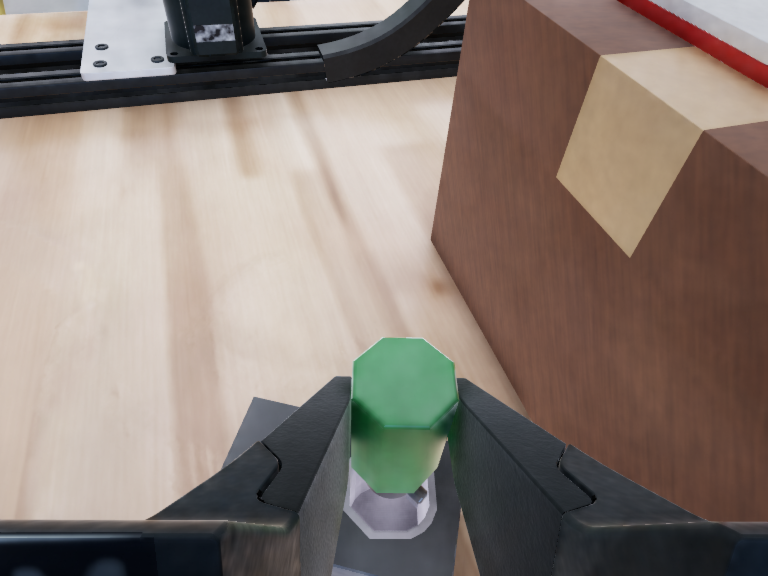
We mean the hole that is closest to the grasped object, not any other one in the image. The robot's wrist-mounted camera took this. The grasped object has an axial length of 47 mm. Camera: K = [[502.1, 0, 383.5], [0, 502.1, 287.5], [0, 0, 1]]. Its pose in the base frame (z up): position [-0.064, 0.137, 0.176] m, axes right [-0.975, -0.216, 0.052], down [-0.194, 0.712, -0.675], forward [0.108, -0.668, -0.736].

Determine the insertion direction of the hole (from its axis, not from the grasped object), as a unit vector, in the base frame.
[0.00, 0.00, -1.00]
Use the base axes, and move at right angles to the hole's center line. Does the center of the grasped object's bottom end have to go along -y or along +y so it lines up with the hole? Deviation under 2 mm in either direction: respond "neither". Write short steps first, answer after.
Move right ≈ 0.3 mm, along [-1.00, -0.06, 0.00]
Move to the far side ≈ -1.4 mm, along [0.06, -1.00, 0.00]
y: 0.3 × -0.06 + -1.4 × -1.0 = 1.4 mm
Answer: neither
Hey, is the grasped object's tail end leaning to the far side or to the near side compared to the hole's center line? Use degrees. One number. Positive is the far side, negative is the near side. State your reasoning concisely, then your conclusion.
Bottom at (390, 473)
30 mm back along its center line: (398, 419)
If it were straight, that would be at (399, 417)
The difference has a component of 2.3 px to the near side
At about 4.24 px/mm, that's 2.3 / 4.24 = 0.5 mm
Its tail end leans asin(0.5 / 30) = 1° that way, so its bottom points to the far side
Answer: -1
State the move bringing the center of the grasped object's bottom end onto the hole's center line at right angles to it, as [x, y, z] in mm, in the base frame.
[-0.4, 1.4, 0.0]
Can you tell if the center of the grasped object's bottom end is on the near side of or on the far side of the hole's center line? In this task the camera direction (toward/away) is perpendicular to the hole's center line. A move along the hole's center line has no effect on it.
far side
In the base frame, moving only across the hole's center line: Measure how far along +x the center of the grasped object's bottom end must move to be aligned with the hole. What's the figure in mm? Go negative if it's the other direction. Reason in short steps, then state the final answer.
Move right ≈ 0.3 mm, along [-1.00, -0.06, 0.00]
Move to the far side ≈ -1.4 mm, along [0.06, -1.00, 0.00]
x: 0.3 × -1.0 + -1.4 × 0.06 = -0.4 mm
Answer: -0.4
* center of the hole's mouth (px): (389, 489)
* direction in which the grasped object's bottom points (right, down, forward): [-0.05, 0.66, 0.75]
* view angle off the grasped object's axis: 21 deg
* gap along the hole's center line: 6.6 mm
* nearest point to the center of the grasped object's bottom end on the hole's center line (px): (390, 479)
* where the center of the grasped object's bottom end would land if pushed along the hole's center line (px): (388, 483)
